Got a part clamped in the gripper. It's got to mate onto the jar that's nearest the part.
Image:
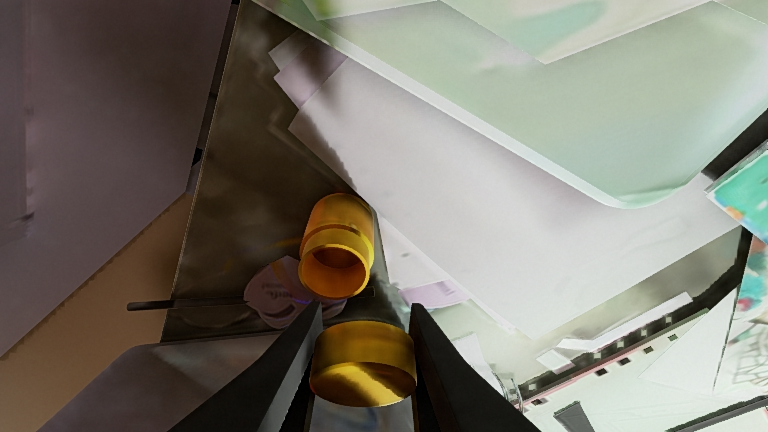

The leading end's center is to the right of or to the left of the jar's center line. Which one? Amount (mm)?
Right, 12 mm

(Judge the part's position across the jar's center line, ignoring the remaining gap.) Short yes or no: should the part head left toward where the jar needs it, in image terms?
Yes

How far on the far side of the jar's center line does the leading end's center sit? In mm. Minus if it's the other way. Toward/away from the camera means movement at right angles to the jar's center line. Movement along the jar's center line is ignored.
5

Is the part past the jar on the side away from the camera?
Yes

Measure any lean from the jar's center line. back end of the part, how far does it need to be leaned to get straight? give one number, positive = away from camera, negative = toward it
-11.8°

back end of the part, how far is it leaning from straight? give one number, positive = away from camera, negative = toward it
+11.8°
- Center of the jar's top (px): (333,273)
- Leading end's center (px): (364,347)
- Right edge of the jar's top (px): (369,276)
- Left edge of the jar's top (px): (297,270)
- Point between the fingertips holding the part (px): (366,316)
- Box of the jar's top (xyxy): [298, 244, 369, 299]
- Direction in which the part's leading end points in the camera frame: [-0.01, -0.66, 0.75]
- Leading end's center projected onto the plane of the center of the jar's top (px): (366,286)
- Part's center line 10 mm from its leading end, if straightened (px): (363,379)
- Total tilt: 11.8°
